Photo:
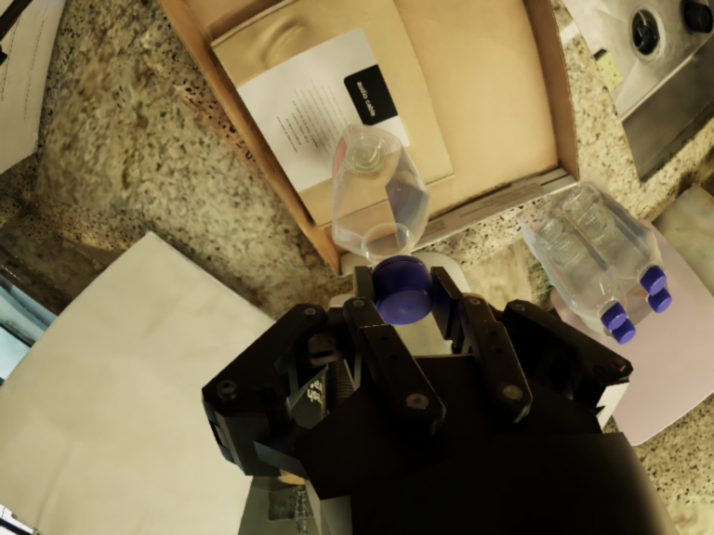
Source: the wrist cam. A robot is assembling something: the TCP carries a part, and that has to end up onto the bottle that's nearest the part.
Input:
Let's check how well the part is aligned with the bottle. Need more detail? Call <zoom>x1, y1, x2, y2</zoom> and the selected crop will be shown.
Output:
<zoom>310, 200, 460, 350</zoom>
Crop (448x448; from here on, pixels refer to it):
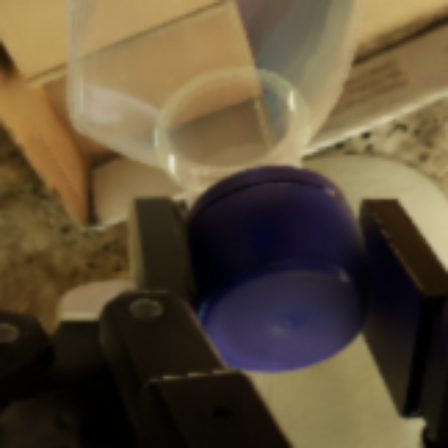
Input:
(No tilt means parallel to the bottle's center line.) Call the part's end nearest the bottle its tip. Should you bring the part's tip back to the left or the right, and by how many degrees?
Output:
The left, 2°
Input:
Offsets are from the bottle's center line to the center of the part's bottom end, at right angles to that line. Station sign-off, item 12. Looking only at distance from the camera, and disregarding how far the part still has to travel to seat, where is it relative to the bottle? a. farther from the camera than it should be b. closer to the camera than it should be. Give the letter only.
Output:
b
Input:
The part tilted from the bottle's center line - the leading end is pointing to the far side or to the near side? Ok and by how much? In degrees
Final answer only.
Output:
Near side, 4°
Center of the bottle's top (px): x=246, y=194
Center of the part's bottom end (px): x=267, y=226
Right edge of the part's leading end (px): x=351, y=208
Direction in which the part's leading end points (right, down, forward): [-0.05, -0.69, 0.72]
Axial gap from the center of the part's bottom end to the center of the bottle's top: 15 mm
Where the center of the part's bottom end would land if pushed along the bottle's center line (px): x=253, y=171
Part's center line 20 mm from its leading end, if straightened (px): x=286, y=309
